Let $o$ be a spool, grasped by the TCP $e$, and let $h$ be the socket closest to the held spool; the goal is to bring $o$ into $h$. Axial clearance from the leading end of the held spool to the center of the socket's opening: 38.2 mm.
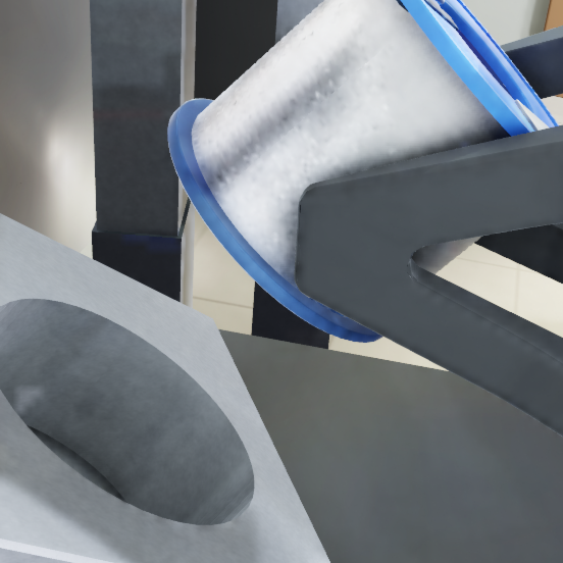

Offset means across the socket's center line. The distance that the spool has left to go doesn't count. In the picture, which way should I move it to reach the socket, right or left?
right

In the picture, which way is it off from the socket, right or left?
left

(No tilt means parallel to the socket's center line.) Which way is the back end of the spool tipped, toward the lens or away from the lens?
Toward the lens

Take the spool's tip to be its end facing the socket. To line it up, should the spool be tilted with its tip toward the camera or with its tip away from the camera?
Tilt it 10° with its tip toward the camera.

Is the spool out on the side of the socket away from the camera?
Yes

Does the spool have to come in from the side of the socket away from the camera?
Yes

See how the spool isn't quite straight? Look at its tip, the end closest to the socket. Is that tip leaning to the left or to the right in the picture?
Left

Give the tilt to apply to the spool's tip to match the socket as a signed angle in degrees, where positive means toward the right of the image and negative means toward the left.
+6°

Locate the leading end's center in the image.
(287, 223)

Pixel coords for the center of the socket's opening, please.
(131, 406)

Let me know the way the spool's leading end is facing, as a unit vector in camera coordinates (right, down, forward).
[-0.77, 0.60, 0.21]

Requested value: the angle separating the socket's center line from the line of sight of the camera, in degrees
64°

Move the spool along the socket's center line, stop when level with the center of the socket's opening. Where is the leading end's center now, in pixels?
(128, 392)

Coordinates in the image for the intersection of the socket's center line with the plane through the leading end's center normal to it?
(293, 234)

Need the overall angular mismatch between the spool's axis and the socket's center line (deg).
11°
